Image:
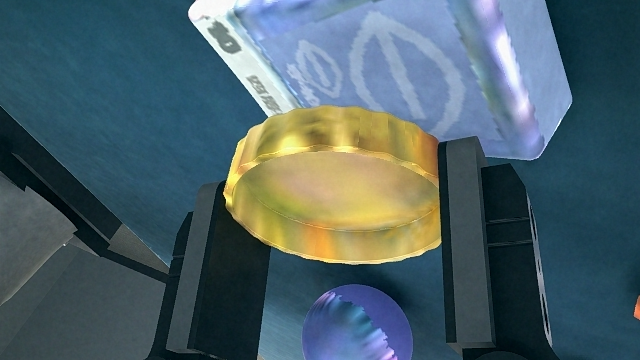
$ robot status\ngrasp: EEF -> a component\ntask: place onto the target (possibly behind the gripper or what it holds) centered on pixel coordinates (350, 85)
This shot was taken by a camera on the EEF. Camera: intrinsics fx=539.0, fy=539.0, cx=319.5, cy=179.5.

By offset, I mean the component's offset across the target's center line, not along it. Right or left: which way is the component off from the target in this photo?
It's off to the right.
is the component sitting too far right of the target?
yes
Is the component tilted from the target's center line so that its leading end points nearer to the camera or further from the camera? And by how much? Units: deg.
further, 8°
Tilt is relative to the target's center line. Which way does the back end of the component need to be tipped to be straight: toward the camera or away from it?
The back end needs to be tipped away from the camera.
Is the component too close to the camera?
No.
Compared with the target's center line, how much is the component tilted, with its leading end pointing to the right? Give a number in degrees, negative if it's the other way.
-18
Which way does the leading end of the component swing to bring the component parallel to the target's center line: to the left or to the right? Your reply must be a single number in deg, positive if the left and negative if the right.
-18
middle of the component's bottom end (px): (343, 176)
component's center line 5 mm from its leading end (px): (341, 195)
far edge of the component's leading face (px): (317, 224)
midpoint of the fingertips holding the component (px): (341, 200)
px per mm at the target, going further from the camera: 2.7
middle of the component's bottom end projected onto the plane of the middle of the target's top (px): (376, 113)
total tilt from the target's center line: 20°
